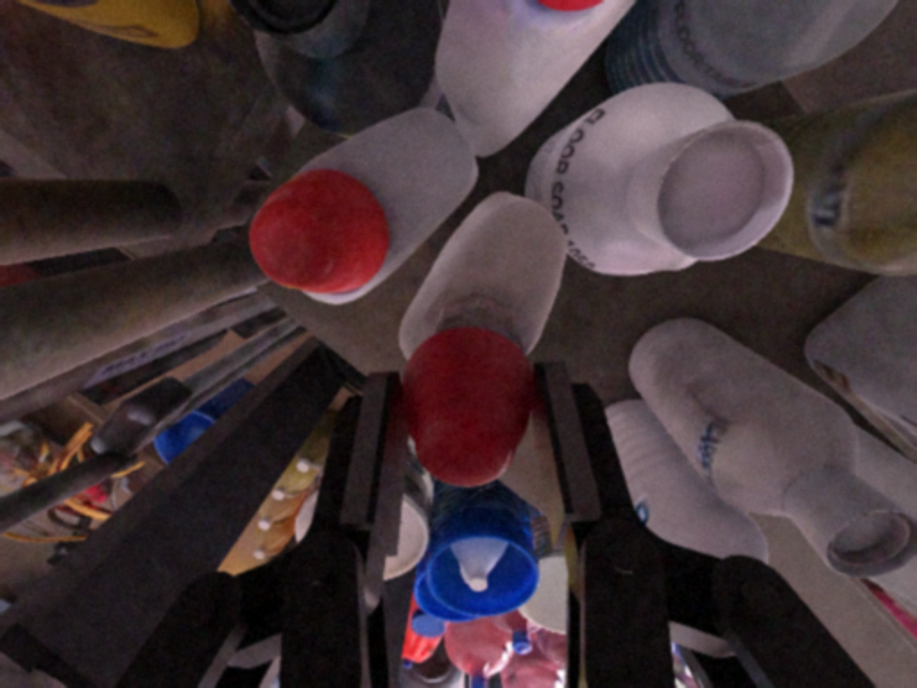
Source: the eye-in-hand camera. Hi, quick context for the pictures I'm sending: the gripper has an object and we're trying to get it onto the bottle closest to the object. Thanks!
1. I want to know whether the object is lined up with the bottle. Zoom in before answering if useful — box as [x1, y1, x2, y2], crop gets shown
[330, 210, 600, 480]
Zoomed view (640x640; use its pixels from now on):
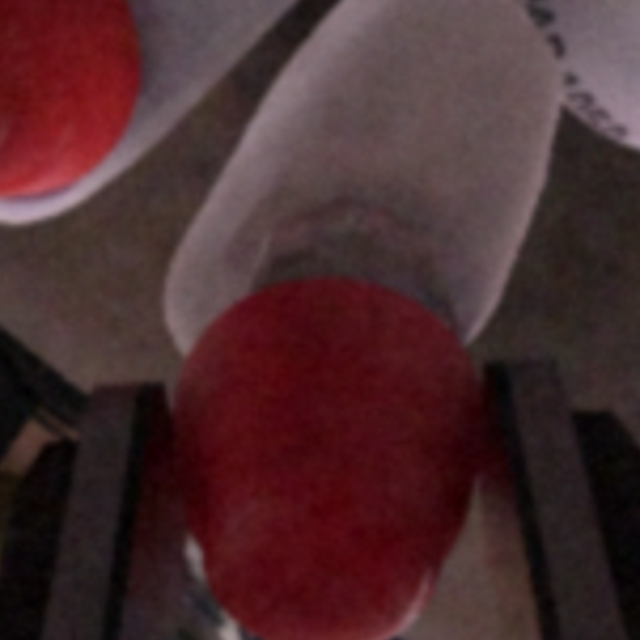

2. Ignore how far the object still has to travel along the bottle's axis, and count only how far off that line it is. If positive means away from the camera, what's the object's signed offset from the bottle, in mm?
+5.2 mm

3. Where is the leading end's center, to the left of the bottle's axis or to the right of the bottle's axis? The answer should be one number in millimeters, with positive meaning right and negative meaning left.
-1.6

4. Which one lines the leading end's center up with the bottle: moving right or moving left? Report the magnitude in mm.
Right, 1.6 mm

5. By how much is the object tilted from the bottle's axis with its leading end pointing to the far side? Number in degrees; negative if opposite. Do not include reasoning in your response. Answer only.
0

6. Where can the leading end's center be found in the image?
[328, 420]

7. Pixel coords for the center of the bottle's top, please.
[346, 329]

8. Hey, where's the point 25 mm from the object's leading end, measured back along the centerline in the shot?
[320, 551]

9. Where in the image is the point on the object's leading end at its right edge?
[484, 429]

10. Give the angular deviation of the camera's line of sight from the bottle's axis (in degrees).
22 degrees

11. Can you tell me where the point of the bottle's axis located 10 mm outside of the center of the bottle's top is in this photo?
[345, 362]

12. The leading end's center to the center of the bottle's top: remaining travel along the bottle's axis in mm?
14.6 mm

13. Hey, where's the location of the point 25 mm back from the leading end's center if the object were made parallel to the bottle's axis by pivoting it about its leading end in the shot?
[319, 552]

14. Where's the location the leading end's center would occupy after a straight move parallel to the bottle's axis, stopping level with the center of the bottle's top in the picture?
[332, 366]
